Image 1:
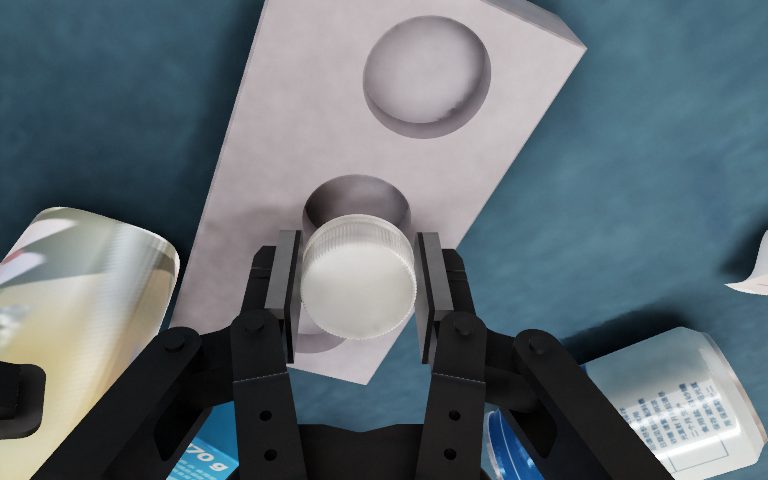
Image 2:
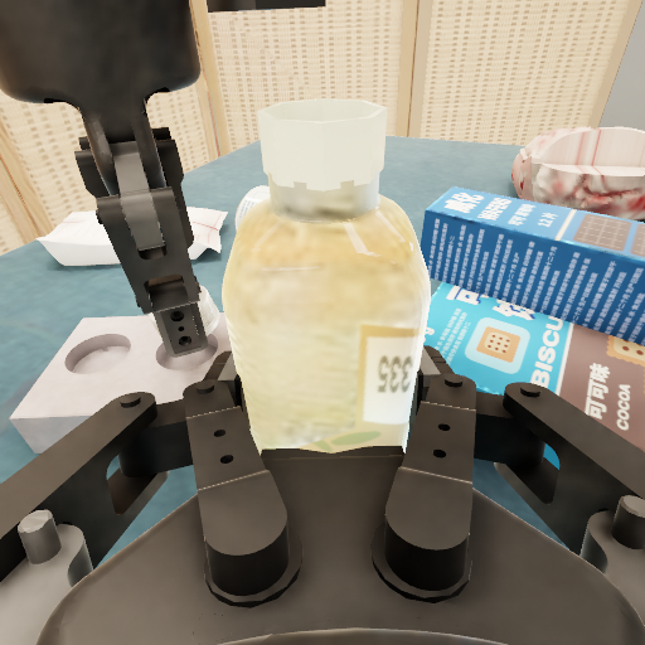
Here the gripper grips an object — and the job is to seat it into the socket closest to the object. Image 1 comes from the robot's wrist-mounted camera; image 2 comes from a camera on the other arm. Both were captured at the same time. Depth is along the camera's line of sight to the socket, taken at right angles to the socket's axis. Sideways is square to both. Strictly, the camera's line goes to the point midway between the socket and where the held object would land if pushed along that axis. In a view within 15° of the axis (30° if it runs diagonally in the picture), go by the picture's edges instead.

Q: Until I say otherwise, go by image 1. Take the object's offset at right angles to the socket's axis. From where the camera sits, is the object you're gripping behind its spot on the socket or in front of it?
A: Behind
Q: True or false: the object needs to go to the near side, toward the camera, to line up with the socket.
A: True
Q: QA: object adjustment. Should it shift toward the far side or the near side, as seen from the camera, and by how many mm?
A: Near side, 5.7 mm
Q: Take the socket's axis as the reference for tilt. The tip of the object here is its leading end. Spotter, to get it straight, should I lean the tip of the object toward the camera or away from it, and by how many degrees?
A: Toward the camera, 11°
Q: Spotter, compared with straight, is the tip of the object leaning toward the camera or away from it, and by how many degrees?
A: Away from the camera, 11°
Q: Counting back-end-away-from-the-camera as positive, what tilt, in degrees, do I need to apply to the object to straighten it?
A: 11 degrees
